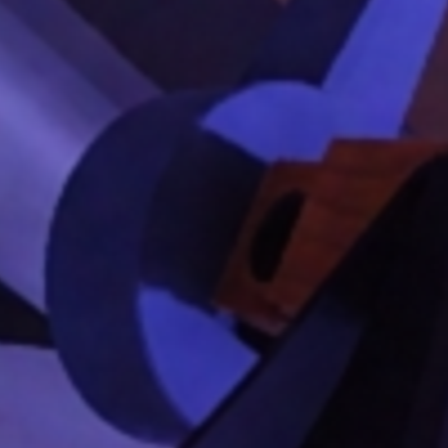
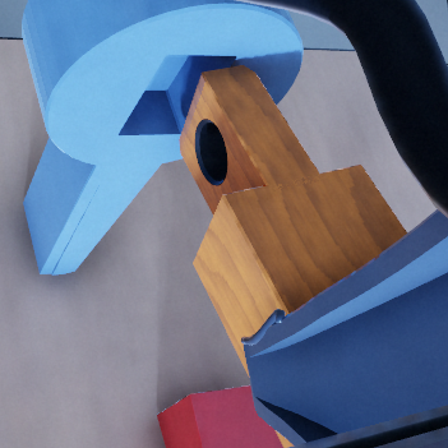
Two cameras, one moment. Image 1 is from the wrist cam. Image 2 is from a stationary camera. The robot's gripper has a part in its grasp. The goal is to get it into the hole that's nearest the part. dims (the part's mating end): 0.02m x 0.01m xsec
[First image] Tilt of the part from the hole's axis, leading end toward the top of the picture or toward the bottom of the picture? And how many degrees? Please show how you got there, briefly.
Leading end at (265, 244)
10 mm back along its center line: (306, 251)
If it were straight, that would be at (314, 244)
The difference has a component of 6.4 px toward the bottom of the picture
At about 8.27 px/mm, that's 6.4 / 8.27 = 0.8 mm
Its rear end leans asin(0.8 / 10) = 5° that way, so its leading end points toward the top of the picture
=> 5° up

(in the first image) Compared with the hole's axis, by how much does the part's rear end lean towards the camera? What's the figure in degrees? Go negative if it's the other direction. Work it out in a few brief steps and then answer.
If it were straight, the part would be seen about 39° from end-on
It's seen about 32° from end-on
Its rear end leans 39 - 32 = 7° nearer to the camera, so its leading end points further from the camera
=> 7

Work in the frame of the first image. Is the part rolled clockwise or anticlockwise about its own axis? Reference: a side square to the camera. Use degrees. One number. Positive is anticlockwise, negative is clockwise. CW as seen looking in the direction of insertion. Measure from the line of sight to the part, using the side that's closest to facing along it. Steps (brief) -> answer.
Across its leading end, its midline runs from (235, 316) to (293, 176)
Square to the camera, that would run from (252, 321) to (277, 170)
So it's rolled about 16° clockwise
=> -16

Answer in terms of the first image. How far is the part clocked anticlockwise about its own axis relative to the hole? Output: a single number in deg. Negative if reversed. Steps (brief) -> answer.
Across its leading end, its midline runs from (235, 316) to (293, 176)
Matched to the hole, that would run from (226, 310) to (301, 181)
So it's rolled about 9° anticlockwise
=> 9

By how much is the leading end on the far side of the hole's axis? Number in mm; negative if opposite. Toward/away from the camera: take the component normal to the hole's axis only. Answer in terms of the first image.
-5.9

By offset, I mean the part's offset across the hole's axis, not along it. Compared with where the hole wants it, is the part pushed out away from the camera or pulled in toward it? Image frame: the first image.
Pulled in
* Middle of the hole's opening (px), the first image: (289, 264)
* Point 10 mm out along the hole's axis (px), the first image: (339, 265)
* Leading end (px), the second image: (209, 102)
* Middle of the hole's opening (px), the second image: (175, 97)
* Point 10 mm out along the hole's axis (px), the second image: (191, 142)
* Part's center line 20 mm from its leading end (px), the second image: (258, 186)
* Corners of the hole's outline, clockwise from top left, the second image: (166, 54), (238, 56), (182, 134), (117, 135)
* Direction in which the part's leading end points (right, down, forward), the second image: [-0.32, -0.77, 0.56]
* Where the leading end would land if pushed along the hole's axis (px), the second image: (206, 94)
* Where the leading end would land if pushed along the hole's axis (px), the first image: (256, 244)
